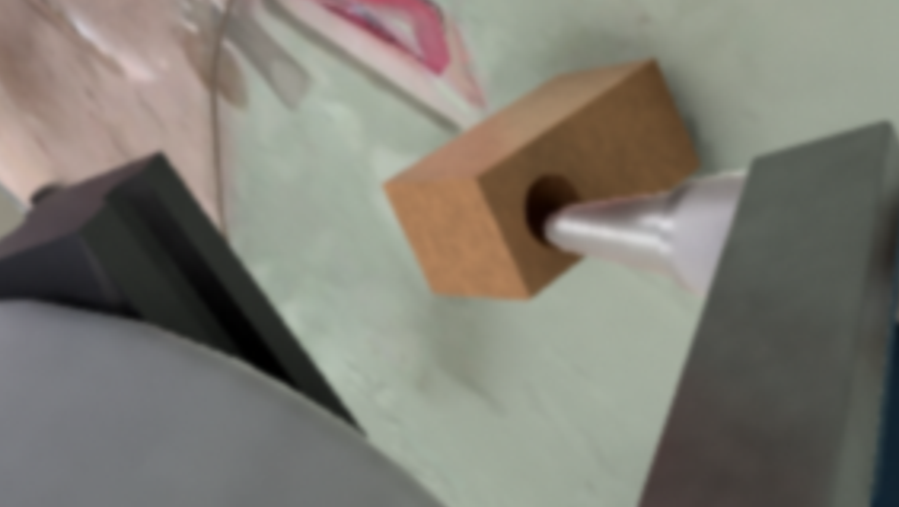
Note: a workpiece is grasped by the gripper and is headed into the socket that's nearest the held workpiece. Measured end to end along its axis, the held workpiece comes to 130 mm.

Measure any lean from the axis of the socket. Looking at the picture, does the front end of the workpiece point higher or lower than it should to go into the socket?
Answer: higher
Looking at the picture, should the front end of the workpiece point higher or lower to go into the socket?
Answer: lower
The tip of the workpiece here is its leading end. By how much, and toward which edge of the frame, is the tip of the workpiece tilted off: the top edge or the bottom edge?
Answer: 3° toward the top edge
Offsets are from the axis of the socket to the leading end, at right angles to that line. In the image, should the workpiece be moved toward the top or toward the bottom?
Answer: Top
